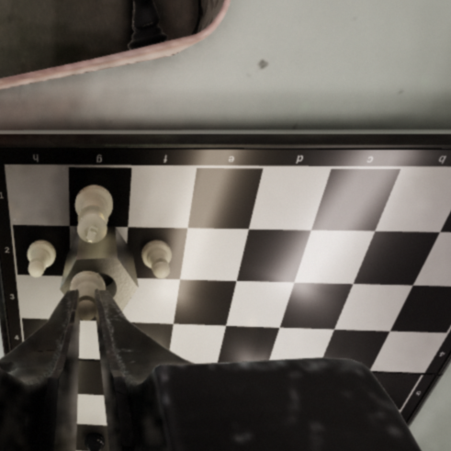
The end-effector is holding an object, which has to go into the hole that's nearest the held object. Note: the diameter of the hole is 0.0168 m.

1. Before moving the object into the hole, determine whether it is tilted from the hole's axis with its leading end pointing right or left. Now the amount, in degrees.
0 deg
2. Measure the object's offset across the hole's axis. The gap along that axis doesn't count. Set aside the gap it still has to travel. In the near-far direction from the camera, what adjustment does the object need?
Move it farther from the camera.
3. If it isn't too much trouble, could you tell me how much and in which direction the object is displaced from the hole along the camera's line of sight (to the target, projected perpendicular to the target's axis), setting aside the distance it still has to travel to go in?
2.9 mm toward the camera
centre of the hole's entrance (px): (98, 288)
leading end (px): (87, 285)
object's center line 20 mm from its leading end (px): (86, 310)
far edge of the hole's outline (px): (97, 303)
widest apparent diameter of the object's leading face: 35 px
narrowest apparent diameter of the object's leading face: 30 px
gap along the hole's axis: 2.7 mm
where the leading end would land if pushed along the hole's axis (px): (88, 282)
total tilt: 1 deg
